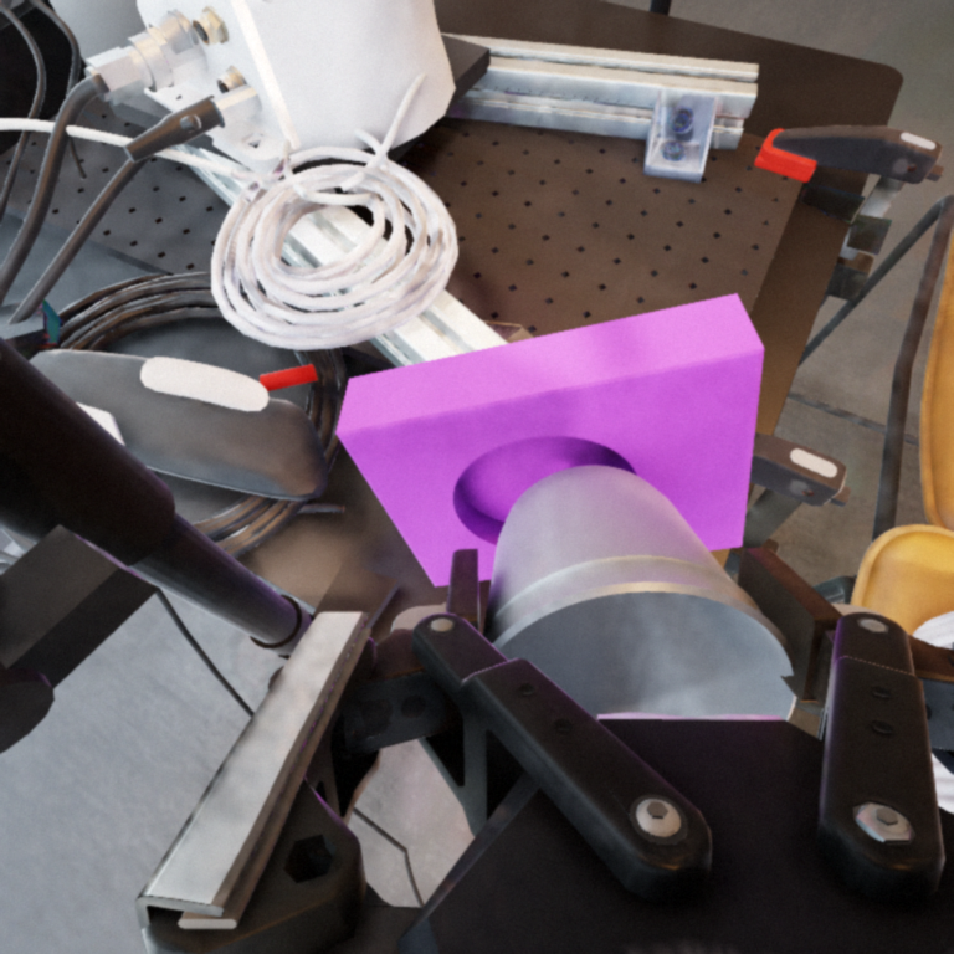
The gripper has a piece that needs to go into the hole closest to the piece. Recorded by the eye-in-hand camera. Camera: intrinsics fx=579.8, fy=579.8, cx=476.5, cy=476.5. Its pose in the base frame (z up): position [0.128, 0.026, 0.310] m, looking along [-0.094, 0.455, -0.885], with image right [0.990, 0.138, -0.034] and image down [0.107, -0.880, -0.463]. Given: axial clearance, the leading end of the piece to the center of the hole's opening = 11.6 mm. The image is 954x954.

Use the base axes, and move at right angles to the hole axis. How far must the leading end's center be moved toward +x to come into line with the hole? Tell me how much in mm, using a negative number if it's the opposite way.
-13
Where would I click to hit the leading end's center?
x=585, y=534
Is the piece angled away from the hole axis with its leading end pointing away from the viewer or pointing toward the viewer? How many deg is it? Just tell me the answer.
19 degrees away
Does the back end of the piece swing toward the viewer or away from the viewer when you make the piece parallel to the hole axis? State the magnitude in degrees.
19 degrees away
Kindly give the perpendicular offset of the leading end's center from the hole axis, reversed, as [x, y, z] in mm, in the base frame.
[-13.2, -0.8, 3.9]
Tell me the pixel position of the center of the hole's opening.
x=545, y=501
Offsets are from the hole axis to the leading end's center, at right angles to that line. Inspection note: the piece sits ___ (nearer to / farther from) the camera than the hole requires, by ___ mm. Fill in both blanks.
Farther from, 6 mm
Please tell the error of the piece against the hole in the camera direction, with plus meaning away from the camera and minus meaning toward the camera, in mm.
+6 mm
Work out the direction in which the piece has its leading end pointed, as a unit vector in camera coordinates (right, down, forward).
[0.01, -0.50, 0.87]
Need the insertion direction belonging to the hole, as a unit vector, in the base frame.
[-0.13, 0.96, -0.23]
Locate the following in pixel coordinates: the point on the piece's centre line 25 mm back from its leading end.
x=597, y=581
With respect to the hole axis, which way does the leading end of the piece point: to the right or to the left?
left
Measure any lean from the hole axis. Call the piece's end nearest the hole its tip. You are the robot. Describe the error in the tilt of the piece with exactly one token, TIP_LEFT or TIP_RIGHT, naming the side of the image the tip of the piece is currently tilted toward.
TIP_LEFT
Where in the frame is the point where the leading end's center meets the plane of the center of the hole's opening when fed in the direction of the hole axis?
x=581, y=508
